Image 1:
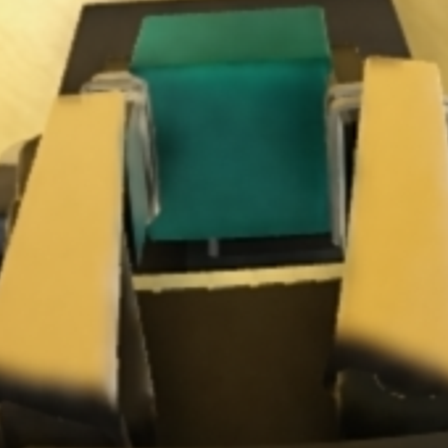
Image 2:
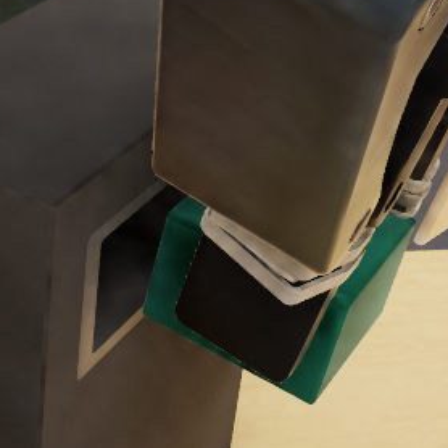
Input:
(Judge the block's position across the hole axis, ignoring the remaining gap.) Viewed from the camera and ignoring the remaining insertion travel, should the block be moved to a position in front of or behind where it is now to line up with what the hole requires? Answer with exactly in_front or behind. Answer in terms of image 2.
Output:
in_front

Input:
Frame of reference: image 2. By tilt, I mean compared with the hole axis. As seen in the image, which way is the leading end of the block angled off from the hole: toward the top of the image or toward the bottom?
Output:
top

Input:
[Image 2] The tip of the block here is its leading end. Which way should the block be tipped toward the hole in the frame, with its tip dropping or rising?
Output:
dropping

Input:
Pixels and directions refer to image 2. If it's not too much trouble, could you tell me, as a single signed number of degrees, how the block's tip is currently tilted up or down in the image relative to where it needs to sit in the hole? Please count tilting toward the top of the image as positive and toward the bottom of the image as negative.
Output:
+5°

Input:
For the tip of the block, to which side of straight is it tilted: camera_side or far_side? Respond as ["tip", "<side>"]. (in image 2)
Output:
["tip", "camera_side"]

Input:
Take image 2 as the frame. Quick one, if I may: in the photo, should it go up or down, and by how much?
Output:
Down, 7.7 mm

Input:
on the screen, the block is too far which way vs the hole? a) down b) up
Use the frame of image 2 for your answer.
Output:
b
